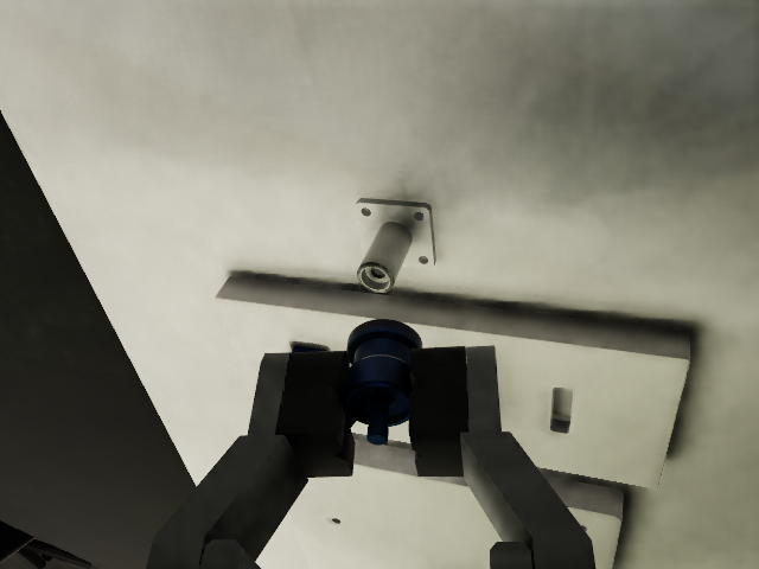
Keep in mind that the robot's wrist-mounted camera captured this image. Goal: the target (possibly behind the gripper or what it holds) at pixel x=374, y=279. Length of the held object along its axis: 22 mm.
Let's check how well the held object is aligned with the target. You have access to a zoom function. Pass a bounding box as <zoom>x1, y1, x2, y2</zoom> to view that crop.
<zoom>260, 220, 540, 500</zoom>
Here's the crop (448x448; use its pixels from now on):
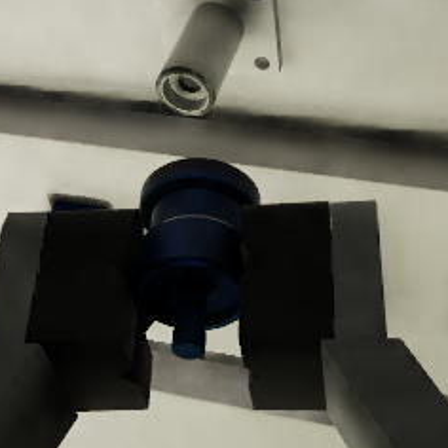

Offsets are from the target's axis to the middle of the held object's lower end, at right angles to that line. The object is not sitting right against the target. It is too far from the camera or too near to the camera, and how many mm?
Too near to the camera, by 3.9 mm.

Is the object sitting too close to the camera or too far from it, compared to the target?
Too close

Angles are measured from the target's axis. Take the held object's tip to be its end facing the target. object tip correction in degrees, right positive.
13

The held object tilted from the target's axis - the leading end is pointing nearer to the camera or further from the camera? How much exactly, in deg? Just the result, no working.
further, 4°

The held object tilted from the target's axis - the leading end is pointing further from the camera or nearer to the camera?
further

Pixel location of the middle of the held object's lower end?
(200,197)

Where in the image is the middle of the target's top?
(184,93)

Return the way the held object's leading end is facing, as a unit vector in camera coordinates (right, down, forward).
[0.07, -0.67, 0.74]

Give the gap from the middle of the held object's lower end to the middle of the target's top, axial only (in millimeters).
18.5 mm

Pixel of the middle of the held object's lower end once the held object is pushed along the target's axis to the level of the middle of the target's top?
(242,96)

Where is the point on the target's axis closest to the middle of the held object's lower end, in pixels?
(138,191)

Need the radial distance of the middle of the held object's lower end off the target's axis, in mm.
8.2 mm
